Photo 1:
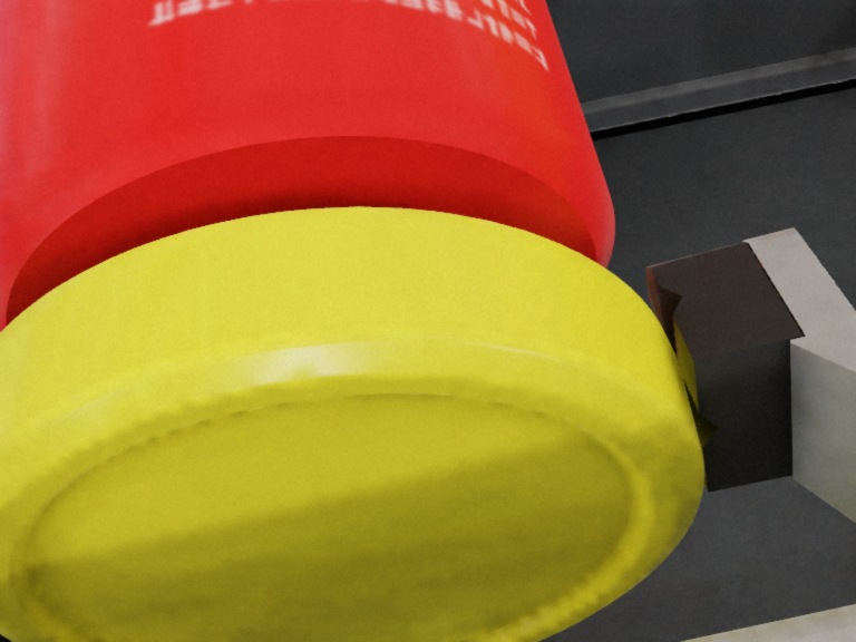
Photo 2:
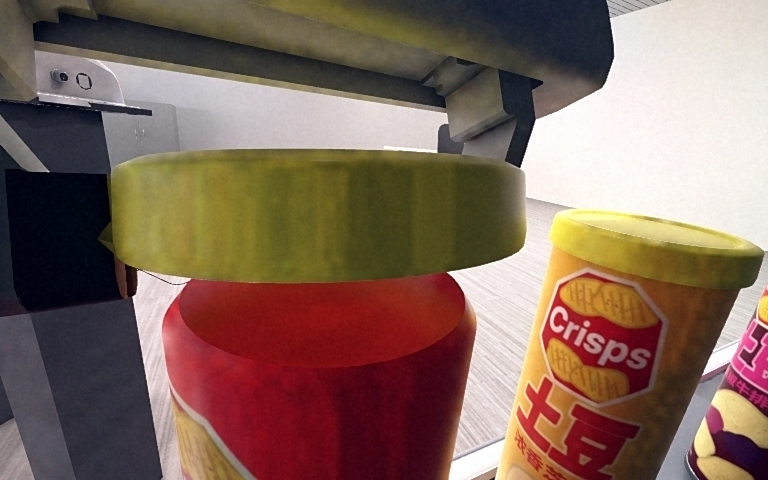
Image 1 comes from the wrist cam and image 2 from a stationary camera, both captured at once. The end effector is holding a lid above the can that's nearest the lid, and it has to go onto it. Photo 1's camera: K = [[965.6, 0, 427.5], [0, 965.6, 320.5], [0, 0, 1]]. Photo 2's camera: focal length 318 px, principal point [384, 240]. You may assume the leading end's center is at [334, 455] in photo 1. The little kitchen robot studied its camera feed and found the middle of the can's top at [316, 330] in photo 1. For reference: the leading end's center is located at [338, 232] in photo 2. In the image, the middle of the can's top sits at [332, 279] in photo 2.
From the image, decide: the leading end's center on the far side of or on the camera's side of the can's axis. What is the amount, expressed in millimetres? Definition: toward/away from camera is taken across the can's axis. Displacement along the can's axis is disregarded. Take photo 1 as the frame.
4 mm to the far side
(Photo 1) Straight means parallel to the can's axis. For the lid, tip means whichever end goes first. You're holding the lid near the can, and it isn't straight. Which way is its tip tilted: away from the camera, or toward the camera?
away
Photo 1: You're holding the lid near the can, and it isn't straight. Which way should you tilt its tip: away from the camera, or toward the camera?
toward
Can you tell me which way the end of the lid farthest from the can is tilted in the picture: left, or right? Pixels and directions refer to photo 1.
Left
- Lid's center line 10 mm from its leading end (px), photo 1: [342, 542]
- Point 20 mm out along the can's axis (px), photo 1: [339, 507]
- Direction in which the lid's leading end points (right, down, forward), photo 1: [-0.14, -0.77, 0.62]
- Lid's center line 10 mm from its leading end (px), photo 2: [337, 184]
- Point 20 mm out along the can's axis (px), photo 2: [335, 194]
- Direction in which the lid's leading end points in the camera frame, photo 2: [0.00, 0.99, 0.16]
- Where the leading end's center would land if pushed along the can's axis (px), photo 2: [336, 287]
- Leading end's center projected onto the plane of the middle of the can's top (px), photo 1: [320, 350]
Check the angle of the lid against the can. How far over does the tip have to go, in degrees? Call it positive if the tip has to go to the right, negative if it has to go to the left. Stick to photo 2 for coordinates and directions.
-3.4°
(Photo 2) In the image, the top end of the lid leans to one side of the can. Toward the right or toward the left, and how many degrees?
Toward the left, 3.4°
